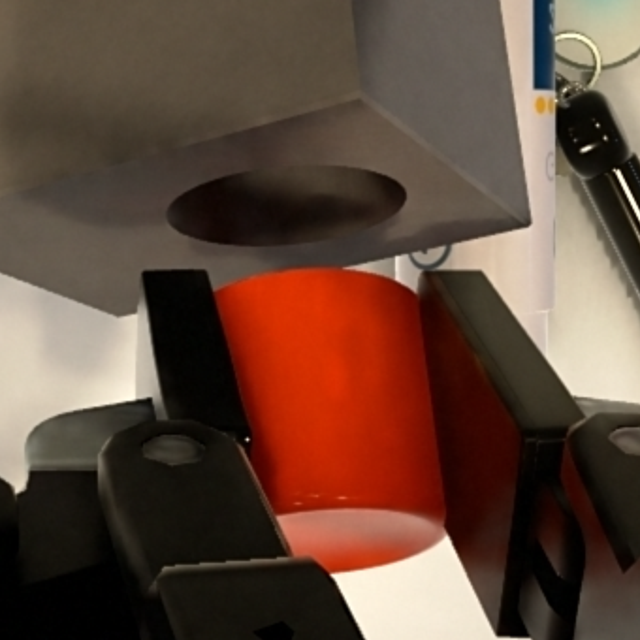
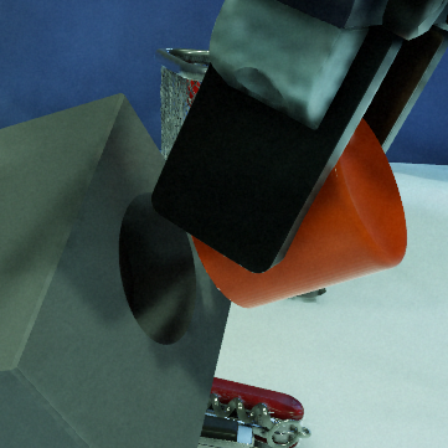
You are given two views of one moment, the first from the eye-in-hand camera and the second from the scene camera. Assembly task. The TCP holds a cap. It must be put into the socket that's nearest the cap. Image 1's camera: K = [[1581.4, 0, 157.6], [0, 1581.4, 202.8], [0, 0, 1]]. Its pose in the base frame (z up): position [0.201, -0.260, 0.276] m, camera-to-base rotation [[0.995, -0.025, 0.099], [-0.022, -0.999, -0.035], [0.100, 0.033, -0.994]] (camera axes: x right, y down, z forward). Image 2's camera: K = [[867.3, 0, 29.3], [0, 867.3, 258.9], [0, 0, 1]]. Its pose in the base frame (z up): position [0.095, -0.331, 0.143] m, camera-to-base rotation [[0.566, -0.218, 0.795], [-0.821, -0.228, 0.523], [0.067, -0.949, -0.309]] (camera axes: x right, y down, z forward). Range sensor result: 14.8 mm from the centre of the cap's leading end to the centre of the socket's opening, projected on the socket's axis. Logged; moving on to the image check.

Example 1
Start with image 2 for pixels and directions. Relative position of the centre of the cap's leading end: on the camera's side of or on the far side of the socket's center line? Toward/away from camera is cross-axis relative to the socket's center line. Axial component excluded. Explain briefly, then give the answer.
Image 2: leading end at (229, 232), socket at (160, 267)
Image 1: leading end at (300, 320), socket at (285, 208)
Let g be the gap along the axis, d the offset away from image 2's camera, and s the offset downward in image 2
s ≈ -4.3 mm
In image 2 it looks 12.5 mm out along the axis: 0.88 g + 0.48 d + 0.01 s = 12.5
In image 1 it looks 0.5 mm across the axis (right is positive): 0.95 d - 0.33 s = 0.5
Solving: g = 14.8 mm, d = -1.0 mm
Answer: Camera's side
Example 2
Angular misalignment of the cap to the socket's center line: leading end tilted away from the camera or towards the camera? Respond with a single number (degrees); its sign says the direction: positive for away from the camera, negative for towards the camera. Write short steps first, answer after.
If it were straight, the cap would be seen about 66° from end-on
It's seen about 64° from end-on
Its back end leans 66 - 64 = 2° towards the camera, so its leading end points away from the camera
Answer: 2
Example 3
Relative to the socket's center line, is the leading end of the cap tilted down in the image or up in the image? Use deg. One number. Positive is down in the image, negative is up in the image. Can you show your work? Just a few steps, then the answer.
Leading end at (229, 232)
20 mm back along its center line: (340, 194)
If it were straight, that would be at (346, 212)
The difference has a component of 18.6 px up in the image
At about 6.34 px/mm, that's 18.6 / 6.34 = 2.9 mm
Its back end leans asin(2.9 / 20) = 8° that way, so its leading end points down in the image
Answer: 8
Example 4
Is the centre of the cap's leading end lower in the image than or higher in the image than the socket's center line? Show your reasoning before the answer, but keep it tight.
Leading end at (229, 232), socket at (160, 267)
Gap along the axis ≈ 14.8 mm
Pushed straight in, it lands at (153, 245)
Its miss has a component of 23.5 px up in the image
Scale that way ≈ 5.49 px/mm
Offset = 23.5 / 5.49 = 4.3 mm
Answer: Higher
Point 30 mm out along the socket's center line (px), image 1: (308, 464)
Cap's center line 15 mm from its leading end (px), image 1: (313, 449)
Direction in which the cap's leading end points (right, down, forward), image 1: [-0.05, -0.88, 0.48]
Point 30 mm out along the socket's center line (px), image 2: (322, 243)
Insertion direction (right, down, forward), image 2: [-0.79, 0.14, 0.60]
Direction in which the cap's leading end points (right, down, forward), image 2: [-0.73, 0.28, 0.62]
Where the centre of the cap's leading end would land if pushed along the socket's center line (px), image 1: (289, 195)
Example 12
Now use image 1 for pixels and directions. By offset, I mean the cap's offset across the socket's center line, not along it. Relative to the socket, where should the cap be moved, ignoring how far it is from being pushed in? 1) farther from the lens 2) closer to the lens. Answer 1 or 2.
1
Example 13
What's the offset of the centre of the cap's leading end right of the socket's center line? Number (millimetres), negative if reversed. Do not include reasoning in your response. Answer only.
0.5
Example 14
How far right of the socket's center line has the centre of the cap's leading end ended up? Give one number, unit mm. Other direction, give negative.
0.5
